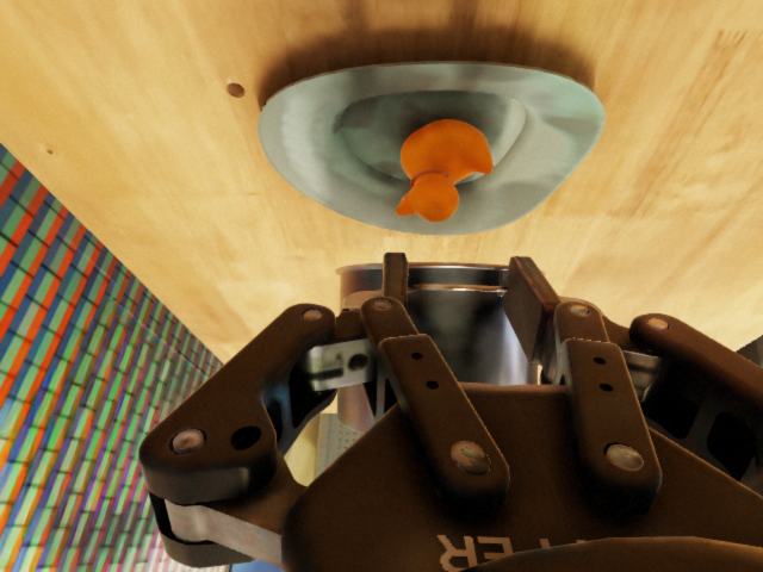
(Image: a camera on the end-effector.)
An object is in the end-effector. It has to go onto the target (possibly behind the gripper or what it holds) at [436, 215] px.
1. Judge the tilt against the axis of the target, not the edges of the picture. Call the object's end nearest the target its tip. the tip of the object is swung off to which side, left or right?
right
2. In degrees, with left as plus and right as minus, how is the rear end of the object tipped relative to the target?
+2°
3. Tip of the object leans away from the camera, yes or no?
No
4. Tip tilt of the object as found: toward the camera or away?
As found, the tip is tilted 26° toward the camera.
